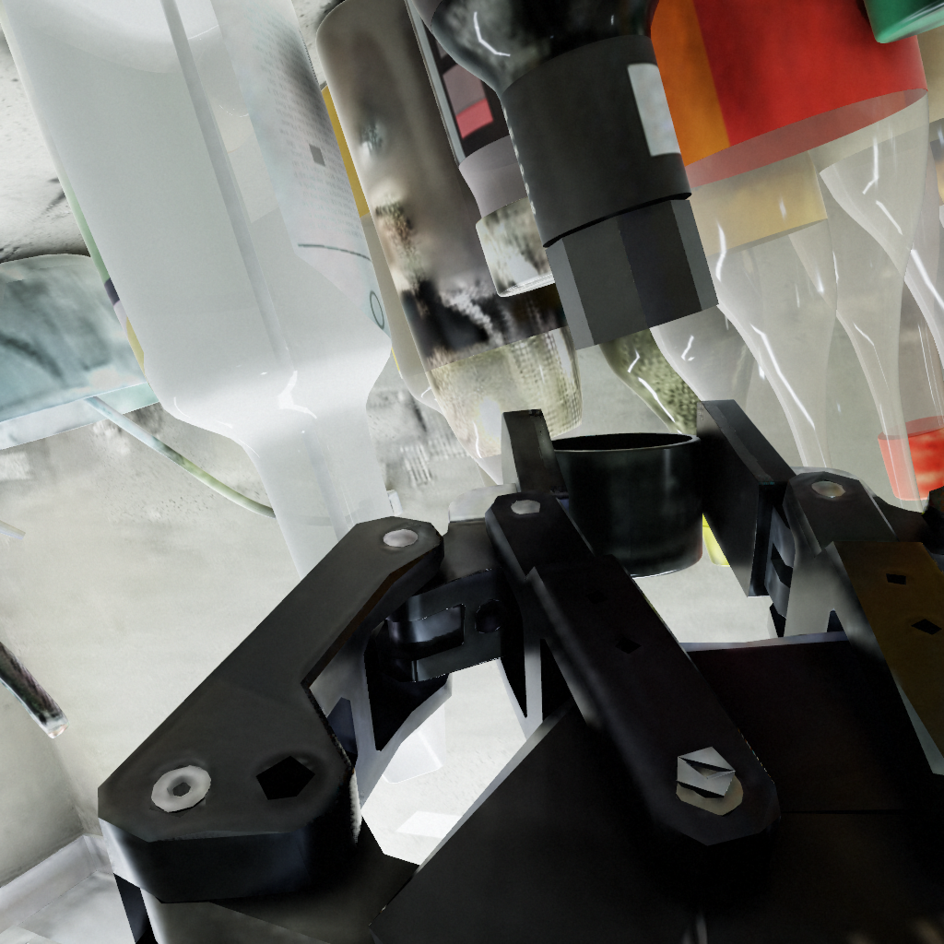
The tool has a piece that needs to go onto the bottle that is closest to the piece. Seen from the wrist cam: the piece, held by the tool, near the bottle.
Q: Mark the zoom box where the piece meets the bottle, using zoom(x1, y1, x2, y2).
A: zoom(350, 160, 790, 600)
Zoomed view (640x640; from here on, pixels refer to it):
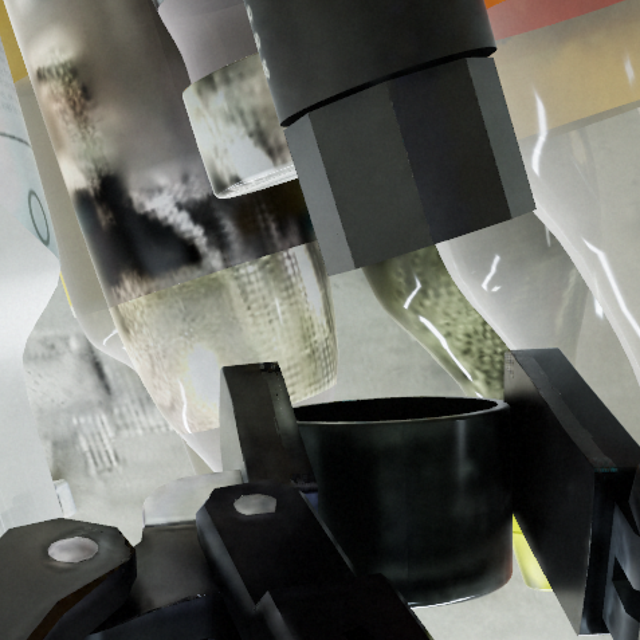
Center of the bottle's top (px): (430, 243)
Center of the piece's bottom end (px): (384, 407)
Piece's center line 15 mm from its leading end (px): (389, 515)
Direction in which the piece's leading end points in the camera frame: [-0.07, -0.99, -0.13]
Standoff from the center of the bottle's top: 19.1 mm
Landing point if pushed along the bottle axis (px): (343, 272)

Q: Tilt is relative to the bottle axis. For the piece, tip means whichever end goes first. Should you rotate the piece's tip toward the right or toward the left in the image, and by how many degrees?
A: Toward the left, 14°

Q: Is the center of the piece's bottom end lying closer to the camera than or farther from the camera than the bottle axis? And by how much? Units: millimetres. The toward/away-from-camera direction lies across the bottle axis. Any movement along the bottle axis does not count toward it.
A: Can't tell exactly from this view: probably between 19.0 mm closer and 0.0 mm. A closer look or another angle would help.
